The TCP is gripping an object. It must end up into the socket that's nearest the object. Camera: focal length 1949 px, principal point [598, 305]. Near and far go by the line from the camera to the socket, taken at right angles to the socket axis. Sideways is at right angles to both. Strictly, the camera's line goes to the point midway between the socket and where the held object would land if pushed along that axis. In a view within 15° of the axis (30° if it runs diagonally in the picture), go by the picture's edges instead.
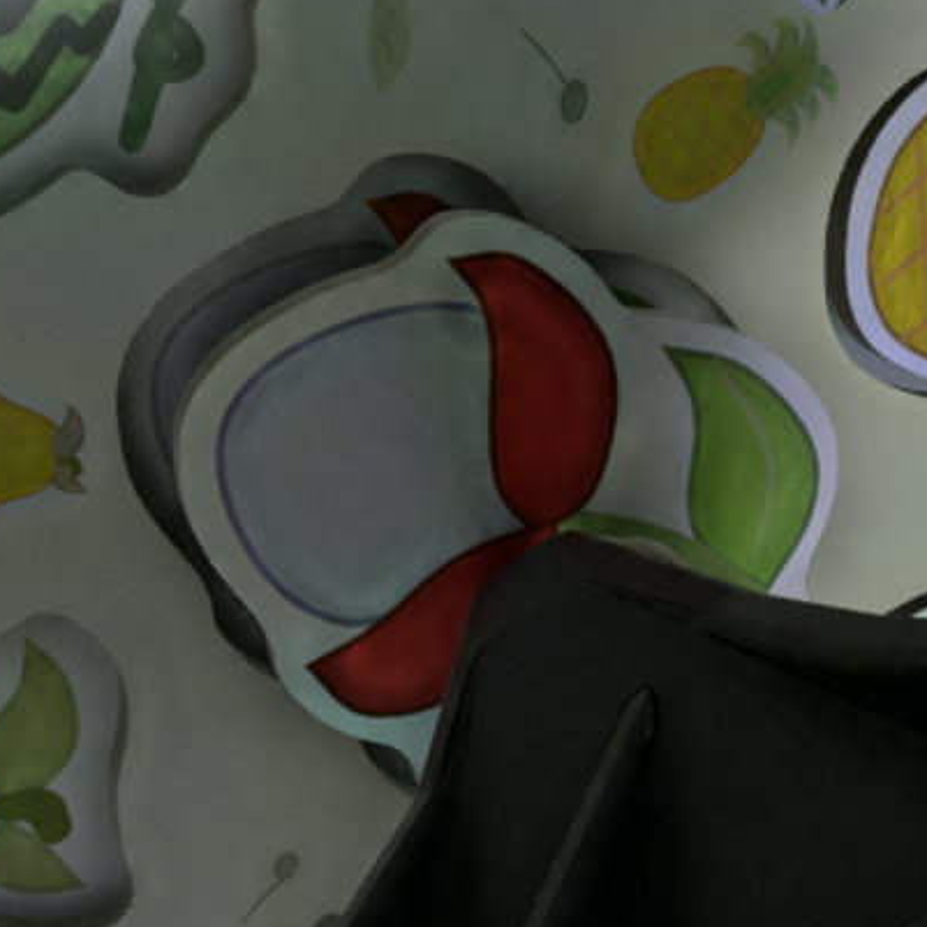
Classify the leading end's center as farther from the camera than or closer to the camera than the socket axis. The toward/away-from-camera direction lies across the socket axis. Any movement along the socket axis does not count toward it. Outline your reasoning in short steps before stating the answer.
Leading end at [554, 533], socket at [490, 478]
Gap along the axis ≈ 6.4 mm
Pushed straight in, it lands at [524, 511]
Its miss has a component of 47.1 px farther from the camera
Scale that way ≈ 8.57 px/mm
Offset = 47.1 / 8.57 = 5.5 mm
Answer: Farther

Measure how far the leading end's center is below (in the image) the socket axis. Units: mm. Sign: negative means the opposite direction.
+0.6

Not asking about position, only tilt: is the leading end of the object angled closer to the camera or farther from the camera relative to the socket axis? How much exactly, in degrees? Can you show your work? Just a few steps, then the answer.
Leading end at [554, 533]
10 mm back along its center line: [590, 570]
If it were straight, that would be at [603, 570]
The difference has a component of 10.0 px closer to the camera
At about 8.84 px/mm, that's 10.0 / 8.84 = 1.1 mm
Its rear end leans asin(1.1 / 10) = 6° that way, so its leading end points farther from the camera
Answer: Farther, 6°

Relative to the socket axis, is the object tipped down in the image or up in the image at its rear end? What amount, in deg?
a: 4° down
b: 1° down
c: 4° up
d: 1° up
a

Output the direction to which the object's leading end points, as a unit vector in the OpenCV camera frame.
[-0.35, -0.23, 0.91]

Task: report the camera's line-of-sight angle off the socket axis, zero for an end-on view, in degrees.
32°

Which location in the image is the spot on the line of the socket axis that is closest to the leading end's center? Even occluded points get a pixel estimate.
[519, 500]

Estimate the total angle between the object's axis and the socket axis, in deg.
8°
